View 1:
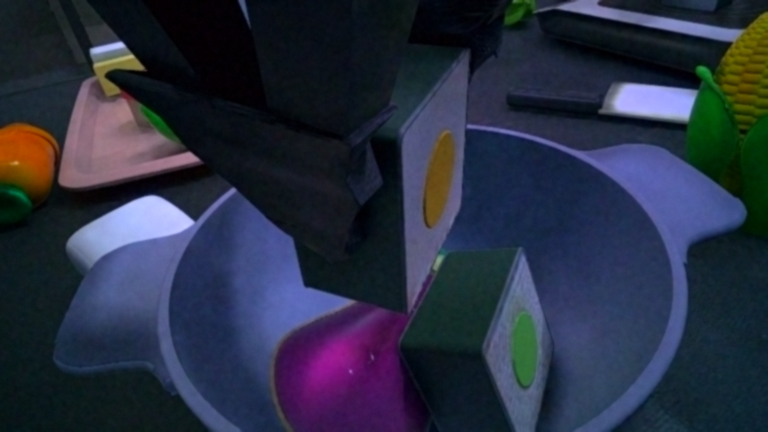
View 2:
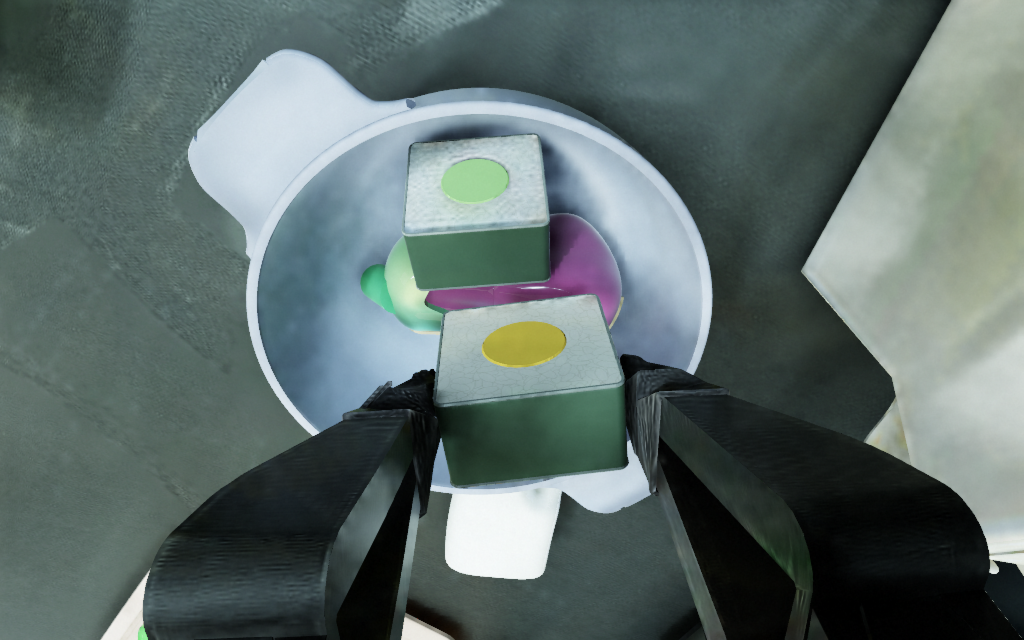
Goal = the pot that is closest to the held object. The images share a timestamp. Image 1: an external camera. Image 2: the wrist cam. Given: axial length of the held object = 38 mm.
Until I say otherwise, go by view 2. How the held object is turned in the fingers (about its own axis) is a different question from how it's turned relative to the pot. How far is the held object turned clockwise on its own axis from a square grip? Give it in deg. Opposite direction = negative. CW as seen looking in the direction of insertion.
-5

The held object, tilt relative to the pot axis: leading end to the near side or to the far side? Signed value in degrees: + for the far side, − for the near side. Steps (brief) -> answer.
If it were straight, the held object would be seen about 34° from end-on
It's seen about 31° from end-on
Its back end leans 34 - 31 = 3° to the near side, so its leading end points to the far side
Final answer: 3

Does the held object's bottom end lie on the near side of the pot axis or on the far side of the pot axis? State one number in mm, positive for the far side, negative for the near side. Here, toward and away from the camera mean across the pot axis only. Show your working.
View 2: leading end at (524, 339), pot at (483, 333)
View 1: leading end at (390, 244), pot at (407, 234)
Let g be the gap along the axis, d the offset away from view 2's camera, and s the offset to the right in view 2
s ≈ 10.2 mm
In view 2 it looks 1.4 mm out along the axis: 0.55 g + 0.83 d - 0.04 s = 1.4
In view 1 it looks -3.9 mm across the axis (right is positive): -0.88 d - 0.48 s = -3.9
Solving: g = 5.0 mm, d = -1.1 mm
Final answer: -1.1

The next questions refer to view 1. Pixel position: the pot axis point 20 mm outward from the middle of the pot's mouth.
(401, 162)

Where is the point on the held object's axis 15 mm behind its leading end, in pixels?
(387, 188)

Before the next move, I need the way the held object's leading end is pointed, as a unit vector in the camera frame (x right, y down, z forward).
[0.06, 0.79, 0.61]

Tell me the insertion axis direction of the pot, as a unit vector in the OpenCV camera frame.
[0.10, 0.80, 0.59]

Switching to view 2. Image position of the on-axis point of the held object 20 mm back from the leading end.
(529, 386)

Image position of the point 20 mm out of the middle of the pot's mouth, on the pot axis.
(483, 382)

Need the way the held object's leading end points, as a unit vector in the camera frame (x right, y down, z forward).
[-0.04, -0.49, 0.87]

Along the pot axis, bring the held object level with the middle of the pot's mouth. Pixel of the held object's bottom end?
(523, 328)

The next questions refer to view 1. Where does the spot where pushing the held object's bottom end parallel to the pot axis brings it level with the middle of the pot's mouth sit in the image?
(393, 262)

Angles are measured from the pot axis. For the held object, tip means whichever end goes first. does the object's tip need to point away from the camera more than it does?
no

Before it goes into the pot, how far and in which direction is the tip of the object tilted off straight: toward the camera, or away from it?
2° away from the camera
